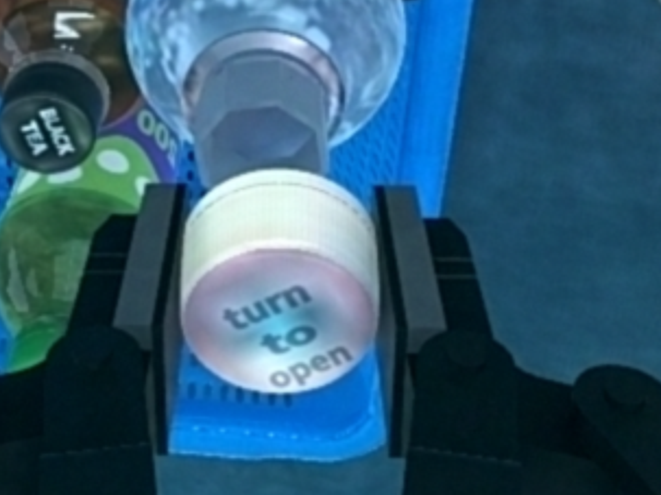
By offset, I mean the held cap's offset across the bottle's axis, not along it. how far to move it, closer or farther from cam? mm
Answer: farther, 3.5 mm

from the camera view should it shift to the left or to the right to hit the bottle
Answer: to the left

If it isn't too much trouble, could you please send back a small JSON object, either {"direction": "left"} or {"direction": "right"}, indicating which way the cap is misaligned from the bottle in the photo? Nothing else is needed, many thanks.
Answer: {"direction": "right"}

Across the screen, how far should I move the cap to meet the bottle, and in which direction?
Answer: 3.3 mm to the left
